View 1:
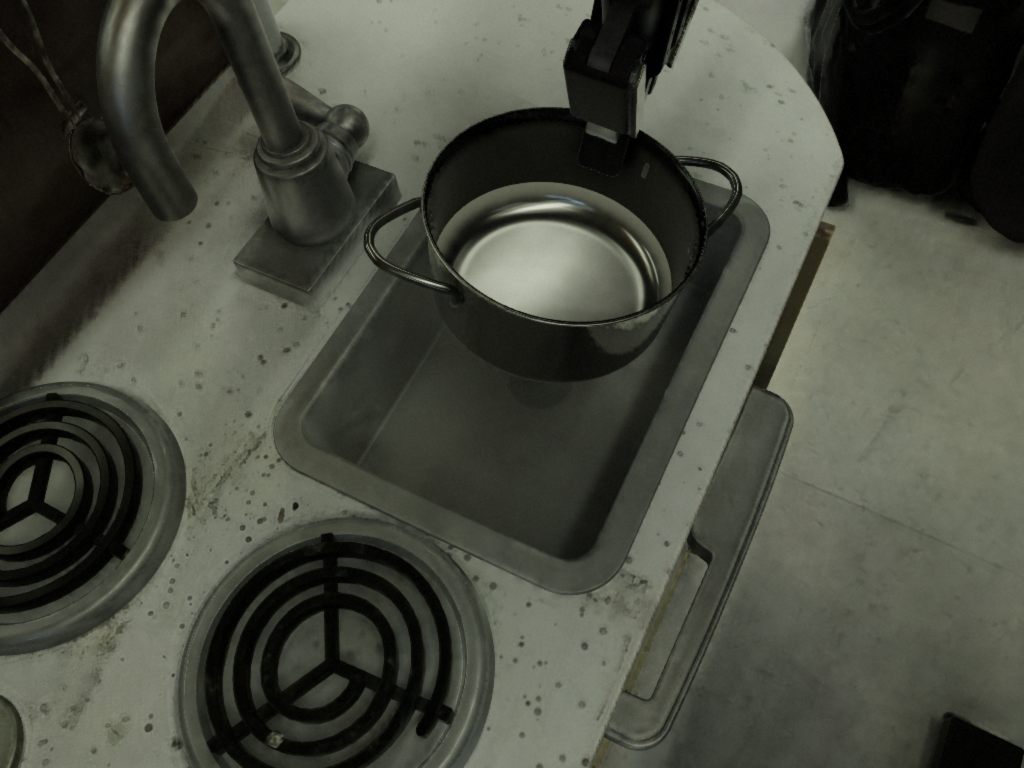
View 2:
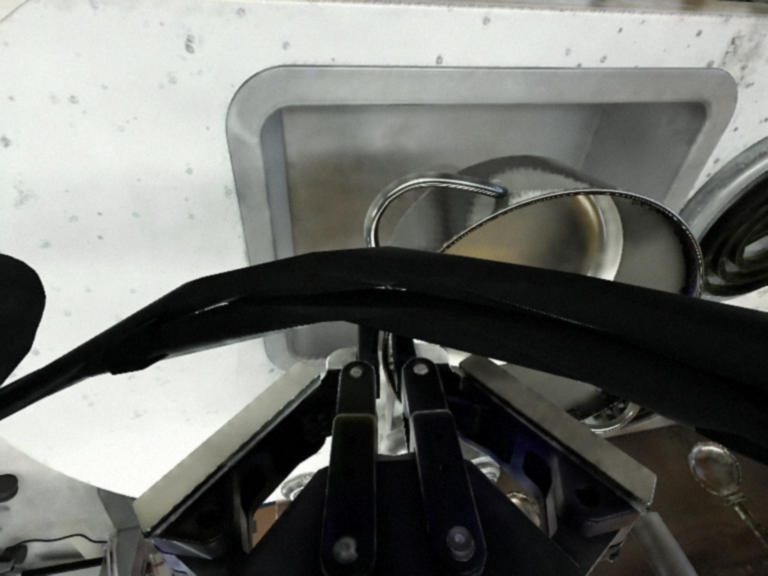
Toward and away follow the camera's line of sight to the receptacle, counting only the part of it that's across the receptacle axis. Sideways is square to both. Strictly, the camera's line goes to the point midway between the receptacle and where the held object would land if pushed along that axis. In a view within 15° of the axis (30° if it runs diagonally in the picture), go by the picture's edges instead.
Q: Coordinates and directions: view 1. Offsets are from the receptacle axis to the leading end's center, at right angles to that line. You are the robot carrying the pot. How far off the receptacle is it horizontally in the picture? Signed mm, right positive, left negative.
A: +8.2 mm
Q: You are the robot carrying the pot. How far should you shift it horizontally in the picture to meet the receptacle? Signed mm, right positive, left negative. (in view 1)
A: -8.2 mm
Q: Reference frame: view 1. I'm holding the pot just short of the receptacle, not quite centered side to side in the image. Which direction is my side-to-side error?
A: Rightward.
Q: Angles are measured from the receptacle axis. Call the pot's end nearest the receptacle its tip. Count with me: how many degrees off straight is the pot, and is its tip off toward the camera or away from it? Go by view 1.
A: 2.2 degrees, toward the camera.
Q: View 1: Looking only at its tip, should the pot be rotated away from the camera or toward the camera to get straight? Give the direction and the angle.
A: Away from the camera, 2.2°
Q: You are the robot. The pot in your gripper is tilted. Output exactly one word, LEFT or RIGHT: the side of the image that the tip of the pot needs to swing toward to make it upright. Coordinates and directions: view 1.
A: RIGHT
